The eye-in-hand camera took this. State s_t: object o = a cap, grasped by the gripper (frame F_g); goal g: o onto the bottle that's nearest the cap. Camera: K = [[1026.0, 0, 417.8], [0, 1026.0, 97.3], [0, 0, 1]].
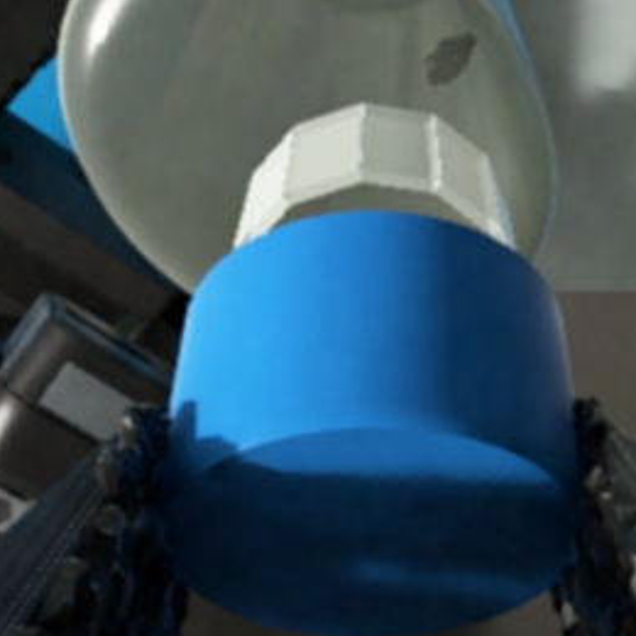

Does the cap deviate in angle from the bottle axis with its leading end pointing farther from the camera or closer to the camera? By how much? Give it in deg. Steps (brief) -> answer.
Leading end at (375, 342)
20 mm back along its center line: (373, 530)
If it were straight, that would be at (373, 484)
The difference has a component of 53.7 px farther from the camera
At about 9.05 px/mm, that's 53.7 / 9.05 = 5.9 mm
Its rear end leans asin(5.9 / 20) = 17° that way, so its leading end points closer to the camera
Answer: 17° closer
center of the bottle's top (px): (374, 305)
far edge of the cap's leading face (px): (373, 446)
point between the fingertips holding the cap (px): (373, 461)
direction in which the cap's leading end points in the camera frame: [-0.03, -0.64, 0.77]
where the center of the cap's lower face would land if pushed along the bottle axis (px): (375, 305)
